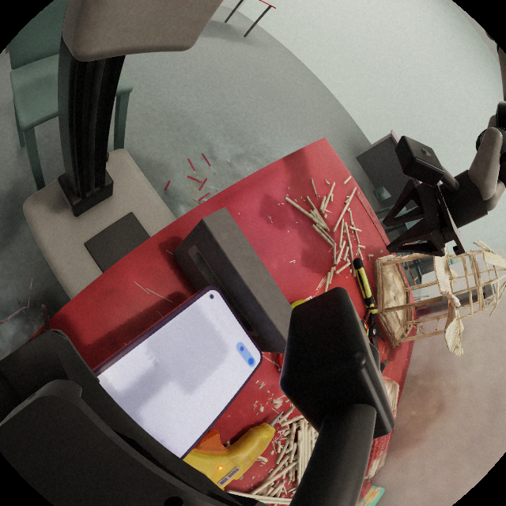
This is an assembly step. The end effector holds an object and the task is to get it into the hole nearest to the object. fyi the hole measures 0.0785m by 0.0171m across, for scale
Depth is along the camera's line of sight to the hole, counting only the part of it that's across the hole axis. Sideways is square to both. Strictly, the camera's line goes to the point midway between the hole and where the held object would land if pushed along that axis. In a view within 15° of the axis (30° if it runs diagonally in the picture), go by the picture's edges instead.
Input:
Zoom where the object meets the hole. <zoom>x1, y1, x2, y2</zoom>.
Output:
<zoom>70, 160, 360, 450</zoom>
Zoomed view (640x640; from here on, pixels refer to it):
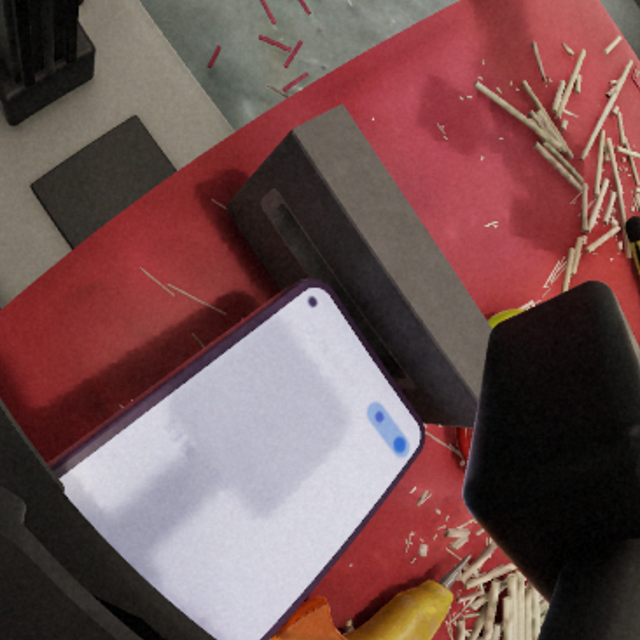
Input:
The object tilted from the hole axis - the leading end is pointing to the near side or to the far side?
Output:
far side
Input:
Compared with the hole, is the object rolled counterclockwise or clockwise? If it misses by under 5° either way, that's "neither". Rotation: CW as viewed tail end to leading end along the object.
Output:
neither
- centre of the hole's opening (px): (336, 297)
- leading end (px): (368, 359)
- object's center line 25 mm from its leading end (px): (325, 403)
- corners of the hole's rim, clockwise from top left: (267, 214), (283, 201), (408, 378), (384, 378)
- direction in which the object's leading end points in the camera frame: [0.51, -0.38, 0.77]
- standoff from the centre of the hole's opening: 7.5 mm
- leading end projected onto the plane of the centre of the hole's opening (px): (381, 346)
